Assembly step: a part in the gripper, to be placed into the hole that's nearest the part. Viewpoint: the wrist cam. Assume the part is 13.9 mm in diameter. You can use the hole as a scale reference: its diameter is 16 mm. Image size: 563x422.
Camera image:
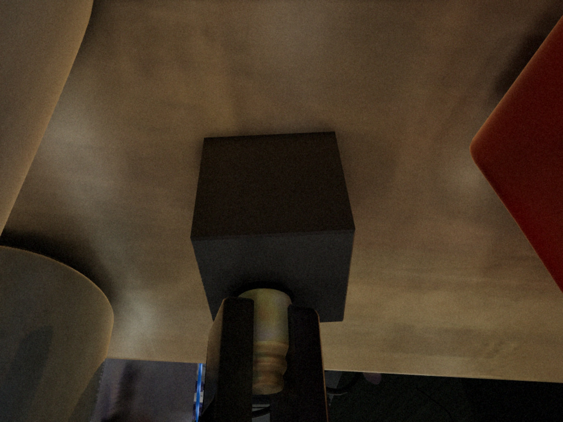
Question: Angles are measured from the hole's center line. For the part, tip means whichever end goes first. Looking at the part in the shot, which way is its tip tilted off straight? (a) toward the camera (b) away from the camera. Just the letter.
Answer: a
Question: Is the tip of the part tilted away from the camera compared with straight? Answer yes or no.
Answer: no
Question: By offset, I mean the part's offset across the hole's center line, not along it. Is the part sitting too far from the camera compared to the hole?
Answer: No
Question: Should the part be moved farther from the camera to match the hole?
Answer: Yes
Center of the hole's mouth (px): (262, 299)
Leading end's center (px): (263, 299)
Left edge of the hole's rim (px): (230, 300)
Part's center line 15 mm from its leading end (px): (263, 362)
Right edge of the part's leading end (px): (292, 299)
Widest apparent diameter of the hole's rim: 63 px
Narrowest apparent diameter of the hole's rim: 35 px
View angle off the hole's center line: 57°
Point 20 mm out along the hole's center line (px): (263, 376)
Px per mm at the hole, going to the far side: 2.2
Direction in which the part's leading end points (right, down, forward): [-0.02, -0.80, 0.60]
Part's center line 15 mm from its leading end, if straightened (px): (264, 358)
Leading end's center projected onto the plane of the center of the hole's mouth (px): (263, 289)
